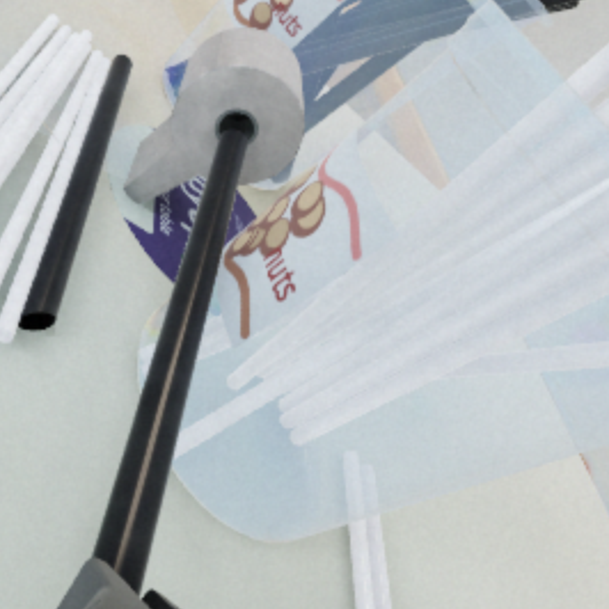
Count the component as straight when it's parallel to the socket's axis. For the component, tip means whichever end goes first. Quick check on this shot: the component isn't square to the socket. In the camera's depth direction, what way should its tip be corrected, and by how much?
Away from the camera, 4.5°
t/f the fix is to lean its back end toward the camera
true
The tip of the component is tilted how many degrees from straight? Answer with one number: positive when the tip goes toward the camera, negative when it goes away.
+4.5°
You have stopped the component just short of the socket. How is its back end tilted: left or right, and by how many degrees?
Left, 4.3°
